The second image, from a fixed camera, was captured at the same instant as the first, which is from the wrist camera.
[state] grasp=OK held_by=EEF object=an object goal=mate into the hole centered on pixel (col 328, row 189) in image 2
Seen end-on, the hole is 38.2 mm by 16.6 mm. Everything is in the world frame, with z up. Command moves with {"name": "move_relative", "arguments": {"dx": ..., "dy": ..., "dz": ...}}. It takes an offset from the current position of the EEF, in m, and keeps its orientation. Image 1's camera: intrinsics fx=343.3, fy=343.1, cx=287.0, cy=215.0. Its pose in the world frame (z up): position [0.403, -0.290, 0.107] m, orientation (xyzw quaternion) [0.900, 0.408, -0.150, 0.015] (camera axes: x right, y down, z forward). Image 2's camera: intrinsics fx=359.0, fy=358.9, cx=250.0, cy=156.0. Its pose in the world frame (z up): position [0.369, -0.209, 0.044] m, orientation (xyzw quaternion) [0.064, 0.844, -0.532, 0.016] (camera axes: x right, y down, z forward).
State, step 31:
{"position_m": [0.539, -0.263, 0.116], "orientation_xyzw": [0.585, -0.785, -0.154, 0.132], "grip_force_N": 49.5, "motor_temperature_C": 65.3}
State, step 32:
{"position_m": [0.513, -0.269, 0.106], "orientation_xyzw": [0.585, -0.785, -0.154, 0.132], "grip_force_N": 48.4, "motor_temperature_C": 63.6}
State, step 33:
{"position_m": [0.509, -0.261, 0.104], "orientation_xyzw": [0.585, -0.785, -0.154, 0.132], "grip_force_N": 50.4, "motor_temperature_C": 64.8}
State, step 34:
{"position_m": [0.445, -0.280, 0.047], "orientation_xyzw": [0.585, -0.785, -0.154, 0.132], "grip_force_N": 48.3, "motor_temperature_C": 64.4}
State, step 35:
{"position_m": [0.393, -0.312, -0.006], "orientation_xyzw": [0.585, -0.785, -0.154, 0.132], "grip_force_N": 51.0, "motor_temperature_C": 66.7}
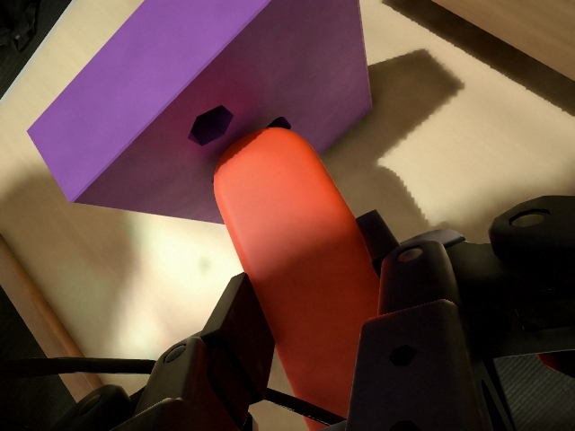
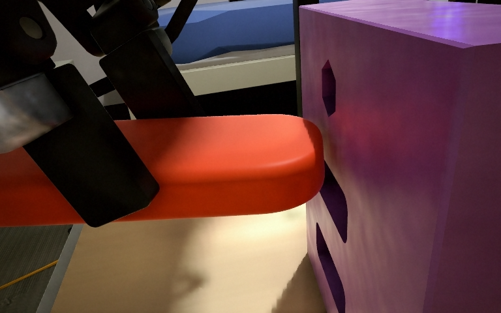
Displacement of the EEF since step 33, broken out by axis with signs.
[-0.116, -0.051, -0.110]

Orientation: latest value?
[0.585, -0.785, -0.154, 0.132]
